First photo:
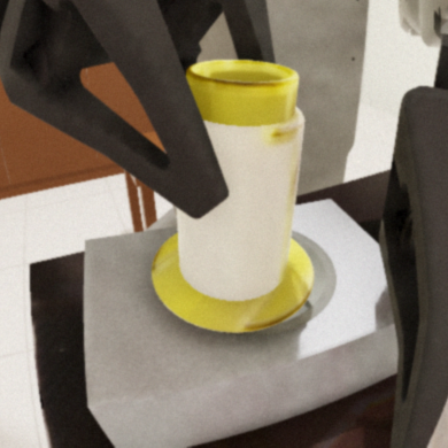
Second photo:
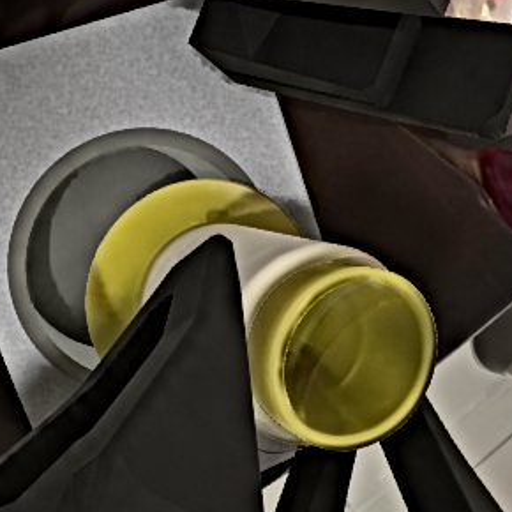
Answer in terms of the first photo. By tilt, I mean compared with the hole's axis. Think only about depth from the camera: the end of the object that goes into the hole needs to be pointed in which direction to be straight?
Toward the camera

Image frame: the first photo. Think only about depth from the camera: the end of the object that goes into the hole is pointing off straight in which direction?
Away from the camera

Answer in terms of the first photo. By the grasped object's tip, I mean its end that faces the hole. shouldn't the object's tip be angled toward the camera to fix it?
yes

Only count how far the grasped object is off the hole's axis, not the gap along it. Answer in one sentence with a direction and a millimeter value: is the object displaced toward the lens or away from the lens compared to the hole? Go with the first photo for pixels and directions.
It is displaced 11 mm toward the lens.

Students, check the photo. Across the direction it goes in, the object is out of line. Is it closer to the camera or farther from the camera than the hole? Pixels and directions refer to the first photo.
Closer

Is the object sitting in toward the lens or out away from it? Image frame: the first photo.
in

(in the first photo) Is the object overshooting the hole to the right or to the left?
left

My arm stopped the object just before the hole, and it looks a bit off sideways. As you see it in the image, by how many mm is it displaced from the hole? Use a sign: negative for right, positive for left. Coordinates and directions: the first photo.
+7 mm

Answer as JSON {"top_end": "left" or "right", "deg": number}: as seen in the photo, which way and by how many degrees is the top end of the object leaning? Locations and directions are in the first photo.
{"top_end": "right", "deg": 3}
